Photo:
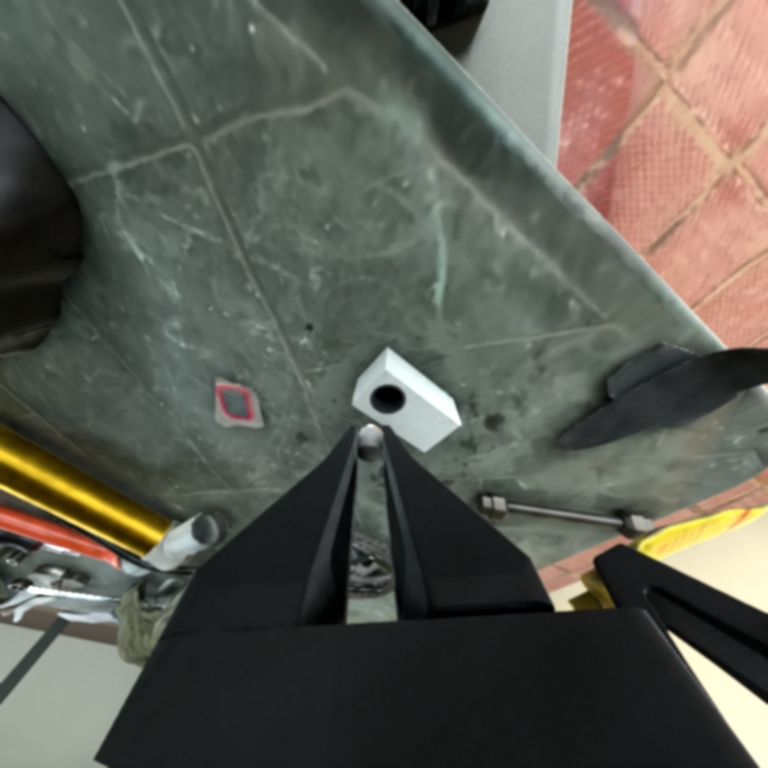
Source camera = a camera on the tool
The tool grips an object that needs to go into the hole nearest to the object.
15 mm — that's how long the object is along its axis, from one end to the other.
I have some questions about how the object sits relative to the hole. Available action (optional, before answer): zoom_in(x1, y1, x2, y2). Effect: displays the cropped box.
zoom_in(320, 360, 430, 470)
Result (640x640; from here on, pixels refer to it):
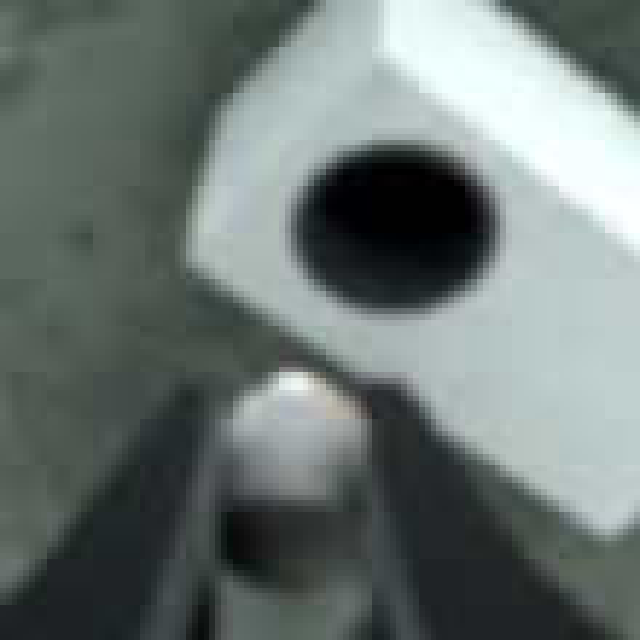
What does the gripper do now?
Move the object 7.0 mm to the right and 7.9 mm nearer to the camera. Then guide it straight in.
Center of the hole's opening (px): (395, 231)
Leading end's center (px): (297, 409)
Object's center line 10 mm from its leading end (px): (287, 497)
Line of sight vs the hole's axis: 35.0°
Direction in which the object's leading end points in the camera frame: [0.04, -0.54, 0.84]
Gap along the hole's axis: 16.4 mm
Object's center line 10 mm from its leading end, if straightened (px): (285, 495)
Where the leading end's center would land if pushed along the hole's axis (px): (313, 292)
